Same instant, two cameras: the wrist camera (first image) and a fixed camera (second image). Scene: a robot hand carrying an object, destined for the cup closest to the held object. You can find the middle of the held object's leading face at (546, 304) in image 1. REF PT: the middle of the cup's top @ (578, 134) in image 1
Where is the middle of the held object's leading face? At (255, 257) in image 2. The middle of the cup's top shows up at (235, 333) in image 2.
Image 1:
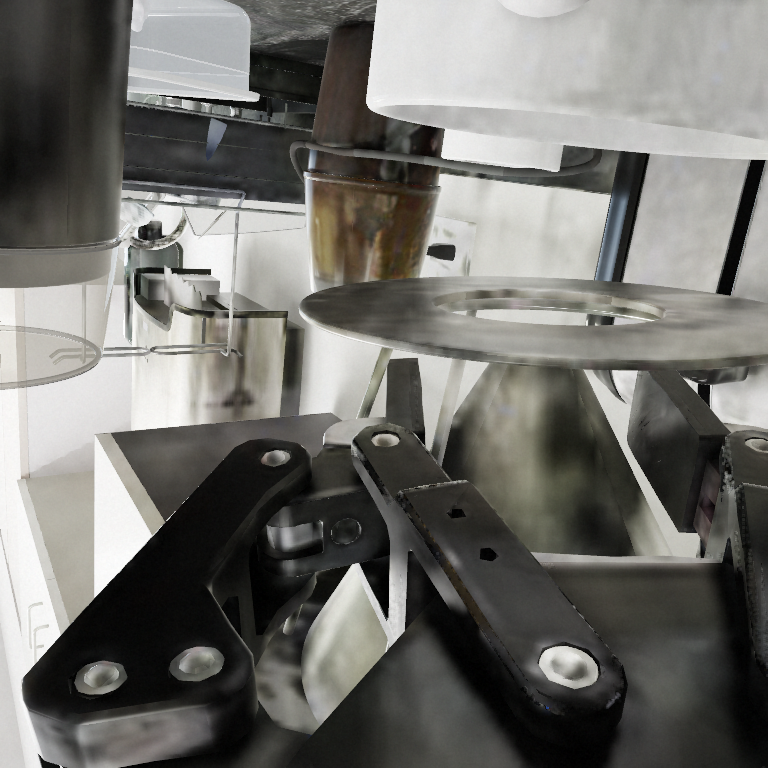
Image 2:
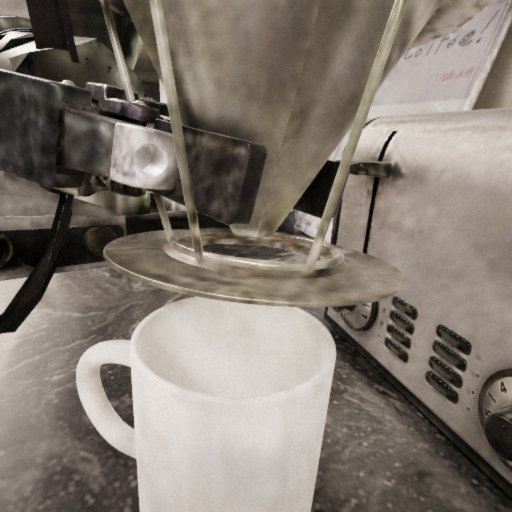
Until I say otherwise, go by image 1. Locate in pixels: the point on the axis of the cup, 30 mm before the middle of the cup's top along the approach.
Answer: (549, 296)
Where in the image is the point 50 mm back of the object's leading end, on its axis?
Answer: (529, 527)
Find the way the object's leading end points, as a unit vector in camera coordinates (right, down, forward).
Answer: [0.02, -0.97, -0.26]
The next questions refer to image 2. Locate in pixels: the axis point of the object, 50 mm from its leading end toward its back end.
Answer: (270, 109)
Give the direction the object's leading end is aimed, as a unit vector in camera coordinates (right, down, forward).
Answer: [-0.10, 0.97, 0.21]
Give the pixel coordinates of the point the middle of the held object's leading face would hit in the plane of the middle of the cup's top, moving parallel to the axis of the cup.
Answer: (250, 337)
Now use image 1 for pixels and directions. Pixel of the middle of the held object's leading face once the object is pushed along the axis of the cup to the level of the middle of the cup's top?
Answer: (576, 136)
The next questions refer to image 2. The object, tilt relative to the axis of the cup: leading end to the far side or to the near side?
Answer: Near side
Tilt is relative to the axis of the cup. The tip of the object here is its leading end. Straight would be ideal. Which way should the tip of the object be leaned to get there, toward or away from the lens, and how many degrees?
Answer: Away from the lens, 6°
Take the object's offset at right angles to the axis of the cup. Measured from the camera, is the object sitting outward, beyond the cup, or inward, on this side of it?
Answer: Inward
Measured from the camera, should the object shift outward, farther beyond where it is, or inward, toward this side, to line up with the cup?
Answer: Outward
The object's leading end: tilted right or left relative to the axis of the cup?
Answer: Left
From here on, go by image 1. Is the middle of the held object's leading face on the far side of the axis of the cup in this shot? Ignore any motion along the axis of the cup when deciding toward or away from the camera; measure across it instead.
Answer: Yes
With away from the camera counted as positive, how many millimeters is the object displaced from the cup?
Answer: 7 mm
